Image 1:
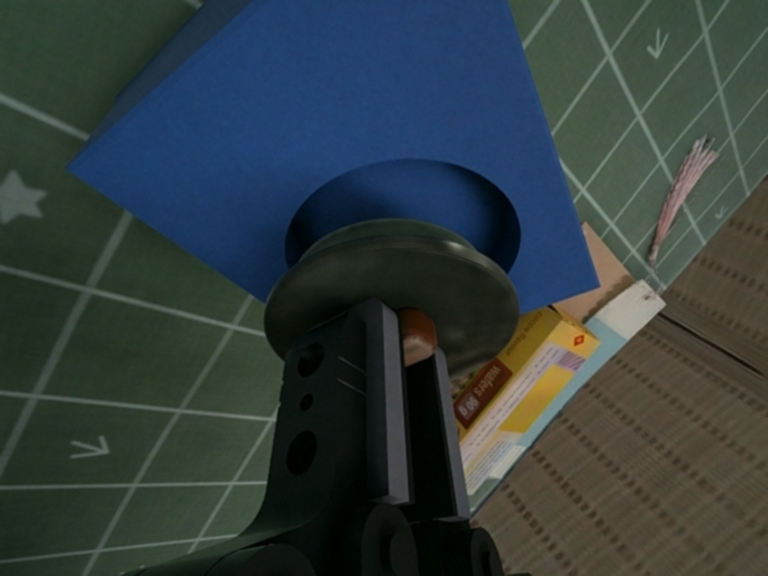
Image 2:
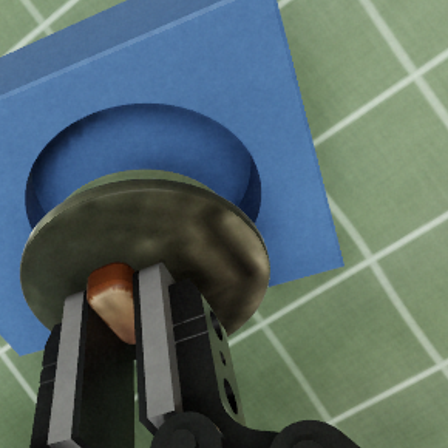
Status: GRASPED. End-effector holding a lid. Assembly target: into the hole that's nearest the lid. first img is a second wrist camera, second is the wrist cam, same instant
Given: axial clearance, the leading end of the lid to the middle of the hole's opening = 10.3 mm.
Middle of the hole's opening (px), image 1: (402, 260)
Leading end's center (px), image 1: (389, 290)
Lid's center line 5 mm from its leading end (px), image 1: (390, 305)
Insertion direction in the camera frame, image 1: [-0.04, -0.77, 0.63]
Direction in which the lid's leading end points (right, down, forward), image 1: [-0.04, -0.77, 0.64]
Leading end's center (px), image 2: (142, 245)
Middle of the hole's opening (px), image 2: (142, 208)
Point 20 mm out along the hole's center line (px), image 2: (145, 261)
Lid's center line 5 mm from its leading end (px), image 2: (142, 259)
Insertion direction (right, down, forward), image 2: [0.01, -0.61, 0.79]
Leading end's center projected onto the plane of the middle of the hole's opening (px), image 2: (140, 219)
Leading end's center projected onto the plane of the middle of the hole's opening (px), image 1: (387, 261)
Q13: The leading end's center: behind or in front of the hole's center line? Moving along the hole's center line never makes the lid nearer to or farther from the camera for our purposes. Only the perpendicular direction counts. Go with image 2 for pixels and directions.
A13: Behind
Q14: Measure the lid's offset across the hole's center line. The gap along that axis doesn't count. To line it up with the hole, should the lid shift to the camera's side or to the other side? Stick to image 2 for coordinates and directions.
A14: the camera's side
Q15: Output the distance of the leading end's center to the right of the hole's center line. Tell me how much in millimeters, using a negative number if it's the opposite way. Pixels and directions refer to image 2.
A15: -1
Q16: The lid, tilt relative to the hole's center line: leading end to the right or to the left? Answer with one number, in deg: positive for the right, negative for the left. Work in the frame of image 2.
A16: 0.5
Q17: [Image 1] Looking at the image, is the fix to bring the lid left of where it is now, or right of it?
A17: The fix is to bring it right.
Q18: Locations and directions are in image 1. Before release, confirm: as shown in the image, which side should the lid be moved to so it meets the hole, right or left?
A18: Right
